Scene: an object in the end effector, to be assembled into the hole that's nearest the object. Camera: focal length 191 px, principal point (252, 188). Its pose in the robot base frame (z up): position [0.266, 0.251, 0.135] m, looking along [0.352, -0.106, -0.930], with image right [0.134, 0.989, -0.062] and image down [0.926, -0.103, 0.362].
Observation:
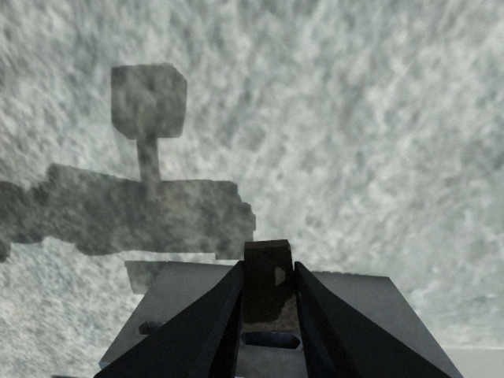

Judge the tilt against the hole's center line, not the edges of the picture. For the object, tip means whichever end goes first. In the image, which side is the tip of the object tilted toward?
Right
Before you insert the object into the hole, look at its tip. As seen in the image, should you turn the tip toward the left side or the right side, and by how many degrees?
The left side, 6 degrees
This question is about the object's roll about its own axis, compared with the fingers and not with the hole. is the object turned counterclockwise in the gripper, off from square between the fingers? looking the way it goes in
yes
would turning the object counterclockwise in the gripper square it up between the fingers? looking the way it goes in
no
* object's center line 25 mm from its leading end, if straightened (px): (274, 300)
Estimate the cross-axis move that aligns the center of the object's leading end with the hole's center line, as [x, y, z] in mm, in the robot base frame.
[-0.1, -0.4, 0.7]
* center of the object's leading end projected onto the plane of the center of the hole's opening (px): (270, 338)
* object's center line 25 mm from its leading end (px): (269, 293)
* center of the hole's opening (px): (270, 339)
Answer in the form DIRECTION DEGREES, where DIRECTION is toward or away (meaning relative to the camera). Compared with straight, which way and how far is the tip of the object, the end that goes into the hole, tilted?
toward 9
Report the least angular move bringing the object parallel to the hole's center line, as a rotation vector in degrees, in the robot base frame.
[1, 9, -5]
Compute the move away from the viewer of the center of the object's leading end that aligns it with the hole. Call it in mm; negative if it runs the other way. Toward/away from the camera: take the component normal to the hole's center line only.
-0.7
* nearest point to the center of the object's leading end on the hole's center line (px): (270, 331)
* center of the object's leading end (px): (271, 330)
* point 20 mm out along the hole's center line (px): (272, 316)
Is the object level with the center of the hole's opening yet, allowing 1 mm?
no
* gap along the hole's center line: 7.6 mm
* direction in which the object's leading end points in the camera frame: [0.06, 0.98, 0.20]
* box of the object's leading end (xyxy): [243, 327, 299, 332]
